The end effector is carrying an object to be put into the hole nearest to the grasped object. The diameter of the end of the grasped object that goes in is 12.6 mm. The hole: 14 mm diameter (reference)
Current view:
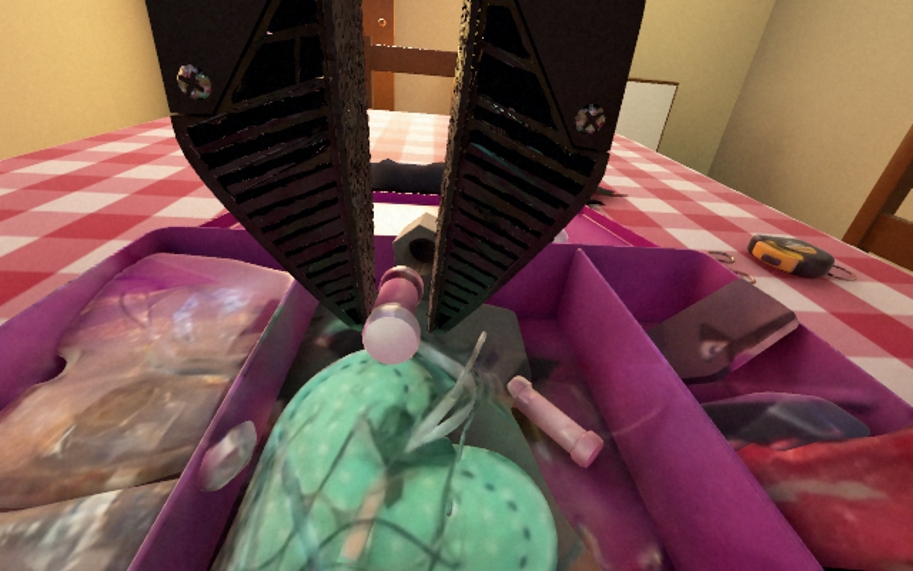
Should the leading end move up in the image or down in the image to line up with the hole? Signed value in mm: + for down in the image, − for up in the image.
-1.5
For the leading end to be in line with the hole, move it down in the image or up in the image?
Up
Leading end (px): (402, 285)
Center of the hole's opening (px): (422, 256)
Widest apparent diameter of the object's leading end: 43 px
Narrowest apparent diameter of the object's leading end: 40 px
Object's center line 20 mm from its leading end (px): (392, 310)
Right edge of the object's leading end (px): (423, 285)
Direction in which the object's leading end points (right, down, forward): [-0.01, -0.30, 0.95]
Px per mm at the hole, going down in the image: 2.7
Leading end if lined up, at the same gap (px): (414, 280)
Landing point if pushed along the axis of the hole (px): (412, 260)
